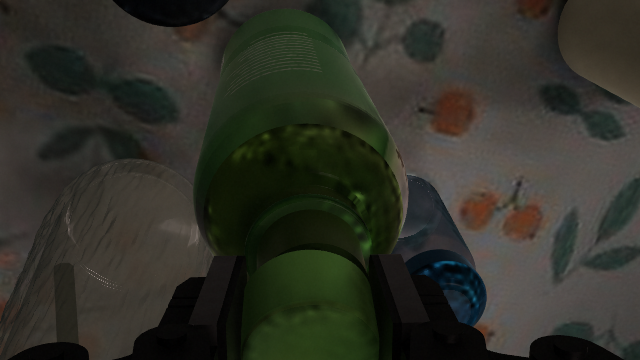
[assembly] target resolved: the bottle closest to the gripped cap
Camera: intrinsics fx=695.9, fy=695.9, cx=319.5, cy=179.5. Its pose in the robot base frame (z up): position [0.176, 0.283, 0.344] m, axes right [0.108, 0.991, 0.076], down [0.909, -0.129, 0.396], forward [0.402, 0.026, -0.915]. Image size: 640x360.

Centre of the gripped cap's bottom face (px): [307, 302]
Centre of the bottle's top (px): [313, 293]
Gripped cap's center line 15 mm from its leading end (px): [310, 349]
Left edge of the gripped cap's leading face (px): [242, 308]
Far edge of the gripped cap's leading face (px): [313, 349]
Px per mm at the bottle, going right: 4.4
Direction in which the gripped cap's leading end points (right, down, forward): [-0.06, -0.50, 0.86]
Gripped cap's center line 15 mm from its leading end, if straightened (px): [311, 342]
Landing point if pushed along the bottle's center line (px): [306, 295]

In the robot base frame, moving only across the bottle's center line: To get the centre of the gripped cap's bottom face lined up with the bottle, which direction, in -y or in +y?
+y

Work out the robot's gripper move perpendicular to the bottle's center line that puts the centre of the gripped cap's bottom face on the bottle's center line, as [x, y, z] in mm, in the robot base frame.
[-0.3, 1.6, 0.0]

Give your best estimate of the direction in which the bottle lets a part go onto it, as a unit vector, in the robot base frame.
[0.00, 0.00, -1.00]

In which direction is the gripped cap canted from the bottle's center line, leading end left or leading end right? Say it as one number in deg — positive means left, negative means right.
-1

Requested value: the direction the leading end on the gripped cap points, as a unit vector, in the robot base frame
[-0.11, 0.03, -0.99]

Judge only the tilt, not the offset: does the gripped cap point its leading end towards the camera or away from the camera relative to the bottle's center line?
Towards

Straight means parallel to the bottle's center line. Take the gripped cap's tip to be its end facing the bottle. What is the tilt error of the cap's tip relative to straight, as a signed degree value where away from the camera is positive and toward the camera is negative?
-7°
